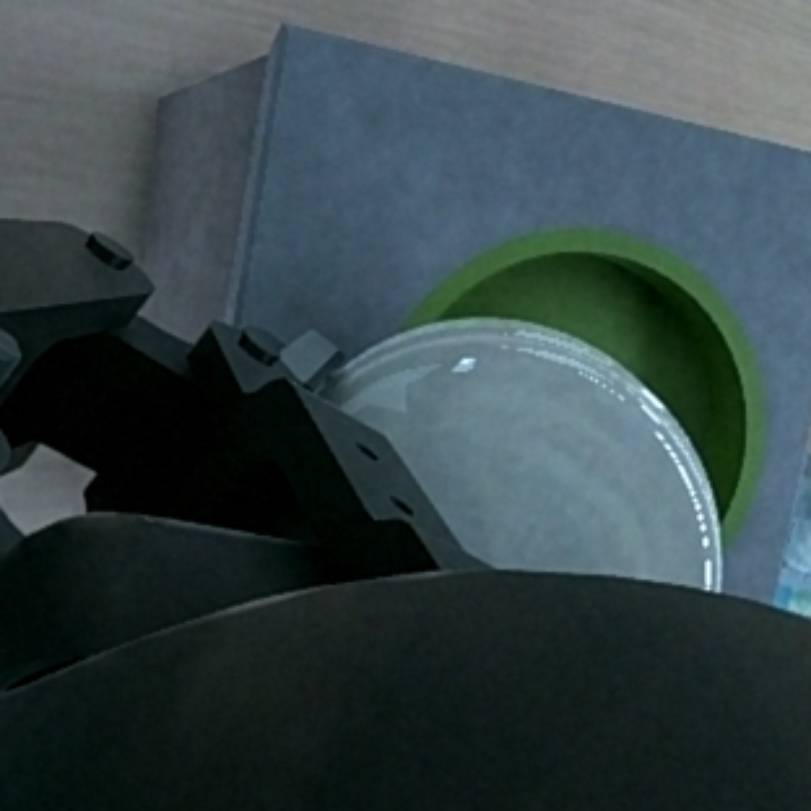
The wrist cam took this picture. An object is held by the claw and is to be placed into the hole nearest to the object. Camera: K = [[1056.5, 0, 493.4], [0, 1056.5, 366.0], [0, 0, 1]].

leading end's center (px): [483, 533]
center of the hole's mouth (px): [575, 443]
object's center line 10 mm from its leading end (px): [483, 552]
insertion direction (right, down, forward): [-0.27, -0.13, 0.95]
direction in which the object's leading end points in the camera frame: [-0.02, -0.13, 0.99]
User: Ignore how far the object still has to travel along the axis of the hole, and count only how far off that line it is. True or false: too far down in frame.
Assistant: True
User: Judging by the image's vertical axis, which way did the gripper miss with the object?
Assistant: Down
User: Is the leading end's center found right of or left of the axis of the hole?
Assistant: left
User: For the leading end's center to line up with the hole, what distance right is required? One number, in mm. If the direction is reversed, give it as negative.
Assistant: 26.9
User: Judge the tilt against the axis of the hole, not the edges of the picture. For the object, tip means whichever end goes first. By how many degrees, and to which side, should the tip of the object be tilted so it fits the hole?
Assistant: 14.6° to the left
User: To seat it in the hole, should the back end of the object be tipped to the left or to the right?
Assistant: right
